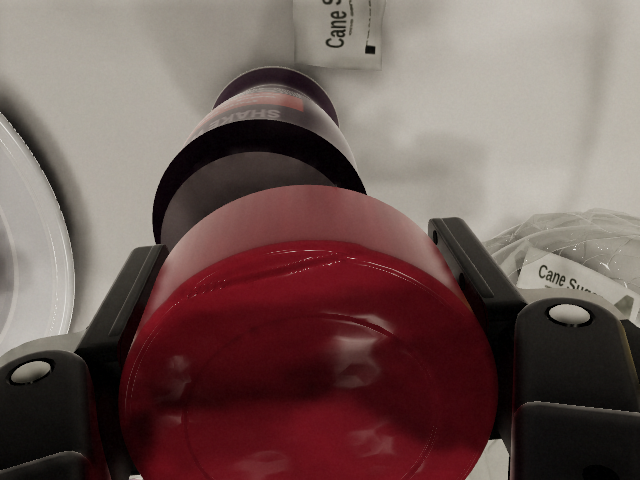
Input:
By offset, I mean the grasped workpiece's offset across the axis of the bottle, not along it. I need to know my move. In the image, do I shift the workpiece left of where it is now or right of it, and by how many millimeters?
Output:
Left of it, 9 mm
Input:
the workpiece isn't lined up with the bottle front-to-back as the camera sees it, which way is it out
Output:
forward, toward the camera
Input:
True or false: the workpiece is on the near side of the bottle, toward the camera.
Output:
True
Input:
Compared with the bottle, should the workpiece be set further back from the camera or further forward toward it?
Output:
Further back
